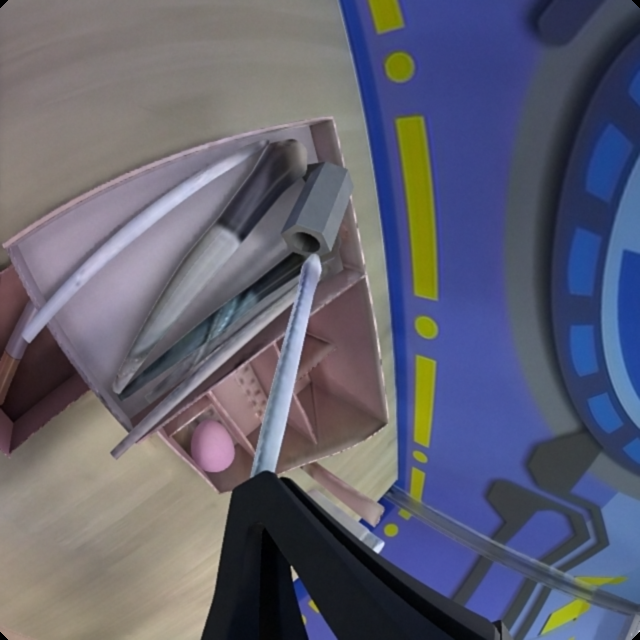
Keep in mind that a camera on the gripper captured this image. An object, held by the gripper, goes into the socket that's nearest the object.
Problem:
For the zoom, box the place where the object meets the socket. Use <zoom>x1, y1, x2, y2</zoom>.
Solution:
<zoom>250, 220, 380, 350</zoom>
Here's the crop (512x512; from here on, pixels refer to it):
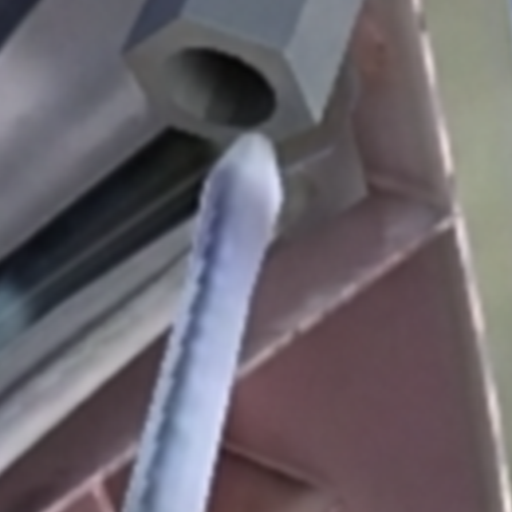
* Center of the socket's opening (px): (218,89)
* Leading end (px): (255,145)
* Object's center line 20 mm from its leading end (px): (223,270)
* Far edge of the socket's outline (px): (206,121)
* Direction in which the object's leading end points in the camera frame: [0.16, -0.79, 0.59]
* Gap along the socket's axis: 3.2 mm
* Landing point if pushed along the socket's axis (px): (263,124)
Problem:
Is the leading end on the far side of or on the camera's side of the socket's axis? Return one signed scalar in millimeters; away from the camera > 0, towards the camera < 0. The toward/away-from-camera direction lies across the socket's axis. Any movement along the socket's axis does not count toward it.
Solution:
3.4
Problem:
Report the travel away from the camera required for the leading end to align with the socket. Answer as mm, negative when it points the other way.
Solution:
-3.4
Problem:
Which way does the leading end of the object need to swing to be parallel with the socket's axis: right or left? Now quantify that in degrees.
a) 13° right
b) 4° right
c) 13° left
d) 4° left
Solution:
b
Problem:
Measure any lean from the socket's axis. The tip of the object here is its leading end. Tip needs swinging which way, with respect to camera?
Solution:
Toward the camera.
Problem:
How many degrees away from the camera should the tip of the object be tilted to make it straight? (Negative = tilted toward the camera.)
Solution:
-13°
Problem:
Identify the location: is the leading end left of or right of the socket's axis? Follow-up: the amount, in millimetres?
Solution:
6.4 mm right
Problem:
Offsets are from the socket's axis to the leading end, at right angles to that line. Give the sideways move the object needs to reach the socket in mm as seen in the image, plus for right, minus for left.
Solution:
-6.4 mm
